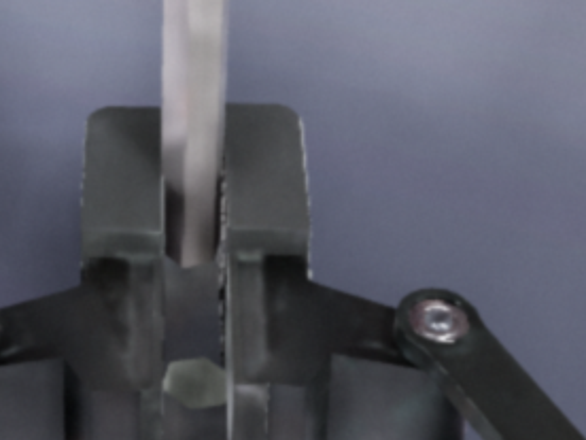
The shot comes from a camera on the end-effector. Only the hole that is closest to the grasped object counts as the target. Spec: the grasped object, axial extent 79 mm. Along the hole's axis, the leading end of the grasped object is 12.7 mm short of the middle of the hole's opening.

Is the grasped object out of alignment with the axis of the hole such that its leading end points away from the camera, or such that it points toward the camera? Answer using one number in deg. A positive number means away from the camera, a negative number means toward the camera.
12
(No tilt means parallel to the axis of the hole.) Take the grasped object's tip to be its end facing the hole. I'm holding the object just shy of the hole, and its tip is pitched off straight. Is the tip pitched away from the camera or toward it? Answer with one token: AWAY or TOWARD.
AWAY
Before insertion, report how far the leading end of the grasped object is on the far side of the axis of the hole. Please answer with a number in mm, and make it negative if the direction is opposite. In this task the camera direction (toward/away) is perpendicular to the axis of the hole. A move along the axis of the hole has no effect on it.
5
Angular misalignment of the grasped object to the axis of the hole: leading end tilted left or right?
Right
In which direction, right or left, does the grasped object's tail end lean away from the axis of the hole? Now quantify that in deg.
Left, 3°
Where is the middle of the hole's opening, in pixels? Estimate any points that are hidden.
[197, 382]
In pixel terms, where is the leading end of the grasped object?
[190, 245]
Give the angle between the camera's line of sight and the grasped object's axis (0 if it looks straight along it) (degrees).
40°
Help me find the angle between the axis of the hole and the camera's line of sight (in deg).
48°
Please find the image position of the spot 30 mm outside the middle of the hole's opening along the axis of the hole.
[225, 129]
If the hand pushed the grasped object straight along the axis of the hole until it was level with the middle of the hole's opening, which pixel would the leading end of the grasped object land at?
[179, 347]
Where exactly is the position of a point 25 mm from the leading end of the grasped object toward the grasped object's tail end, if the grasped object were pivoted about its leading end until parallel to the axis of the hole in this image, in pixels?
[212, 29]
